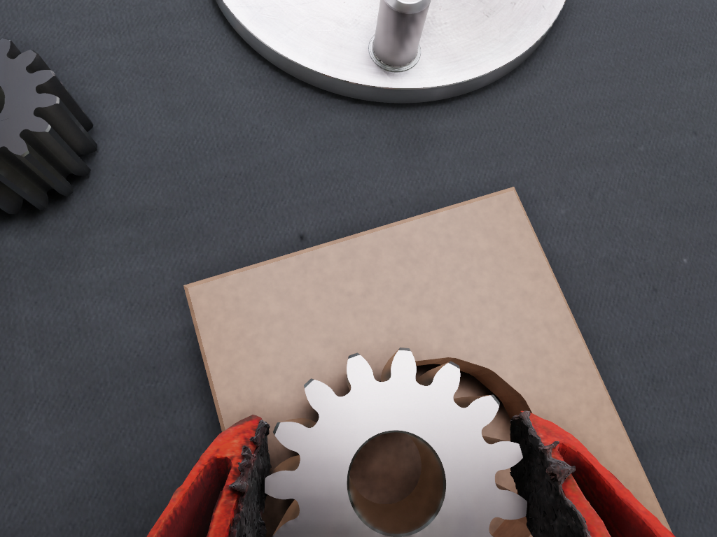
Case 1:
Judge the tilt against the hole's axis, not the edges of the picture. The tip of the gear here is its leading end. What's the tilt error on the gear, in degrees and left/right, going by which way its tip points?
3° right
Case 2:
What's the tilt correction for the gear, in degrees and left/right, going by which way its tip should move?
3° left
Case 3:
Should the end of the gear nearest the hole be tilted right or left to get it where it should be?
left
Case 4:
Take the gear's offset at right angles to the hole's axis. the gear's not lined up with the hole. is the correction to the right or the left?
to the right
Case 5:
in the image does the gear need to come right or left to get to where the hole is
right
